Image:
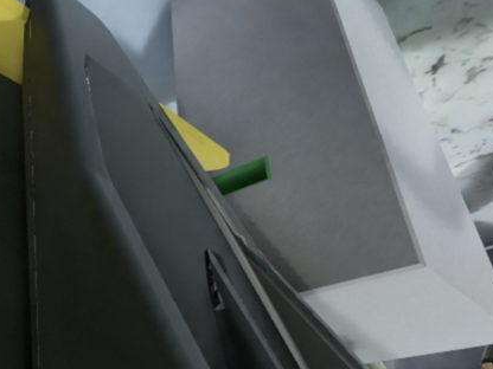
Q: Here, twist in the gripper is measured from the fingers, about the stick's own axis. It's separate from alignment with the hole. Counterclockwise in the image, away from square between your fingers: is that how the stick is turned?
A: No
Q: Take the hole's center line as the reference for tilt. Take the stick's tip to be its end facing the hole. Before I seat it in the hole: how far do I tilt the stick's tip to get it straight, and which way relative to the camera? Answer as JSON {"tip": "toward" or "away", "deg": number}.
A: {"tip": "toward", "deg": 11.9}
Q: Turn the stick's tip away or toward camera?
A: toward
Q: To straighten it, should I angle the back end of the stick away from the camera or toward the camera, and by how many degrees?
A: Away from the camera, 11.9 degrees
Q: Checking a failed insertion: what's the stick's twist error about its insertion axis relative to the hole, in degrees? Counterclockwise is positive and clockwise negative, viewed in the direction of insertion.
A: -12.3°
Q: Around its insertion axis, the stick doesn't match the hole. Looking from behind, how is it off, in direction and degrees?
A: Clockwise by 12.3°
